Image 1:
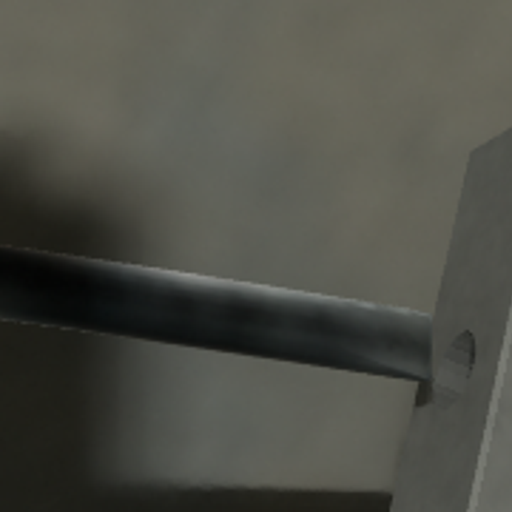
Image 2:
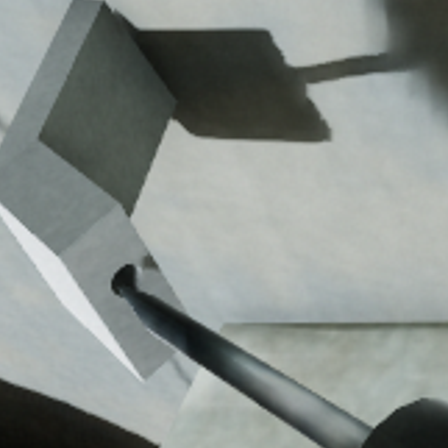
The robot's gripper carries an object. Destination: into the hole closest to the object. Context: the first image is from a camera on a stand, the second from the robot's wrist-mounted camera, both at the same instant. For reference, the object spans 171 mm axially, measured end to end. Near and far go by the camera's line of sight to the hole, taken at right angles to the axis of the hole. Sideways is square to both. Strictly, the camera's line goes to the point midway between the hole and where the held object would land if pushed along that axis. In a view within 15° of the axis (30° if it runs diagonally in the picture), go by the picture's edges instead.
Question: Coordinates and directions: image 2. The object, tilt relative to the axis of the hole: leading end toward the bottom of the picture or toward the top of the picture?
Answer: Down

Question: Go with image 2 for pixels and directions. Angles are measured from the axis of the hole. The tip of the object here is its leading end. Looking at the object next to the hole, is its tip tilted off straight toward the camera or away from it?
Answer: Its tip is tilted off away from the camera.

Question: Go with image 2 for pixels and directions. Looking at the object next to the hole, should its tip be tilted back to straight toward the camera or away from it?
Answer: Its tip should be tilted back toward the camera.
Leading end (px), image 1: (430, 348)
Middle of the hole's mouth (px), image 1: (454, 370)
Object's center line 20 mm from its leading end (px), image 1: (203, 309)
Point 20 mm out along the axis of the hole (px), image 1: (241, 281)
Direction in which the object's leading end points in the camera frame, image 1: [0.92, 0.20, 0.34]
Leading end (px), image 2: (127, 297)
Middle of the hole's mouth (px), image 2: (127, 281)
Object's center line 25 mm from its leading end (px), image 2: (194, 340)
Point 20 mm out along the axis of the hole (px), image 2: (185, 331)
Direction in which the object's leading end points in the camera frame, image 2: [-0.51, -0.07, 0.86]
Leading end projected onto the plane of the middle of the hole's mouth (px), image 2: (118, 288)
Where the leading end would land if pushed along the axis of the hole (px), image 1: (467, 363)

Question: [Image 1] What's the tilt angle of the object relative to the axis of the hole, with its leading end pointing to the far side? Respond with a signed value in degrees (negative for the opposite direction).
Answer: 3

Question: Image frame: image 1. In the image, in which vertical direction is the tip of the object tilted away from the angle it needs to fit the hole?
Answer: Up

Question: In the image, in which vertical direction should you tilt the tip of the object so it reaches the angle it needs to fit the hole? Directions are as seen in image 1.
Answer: Down
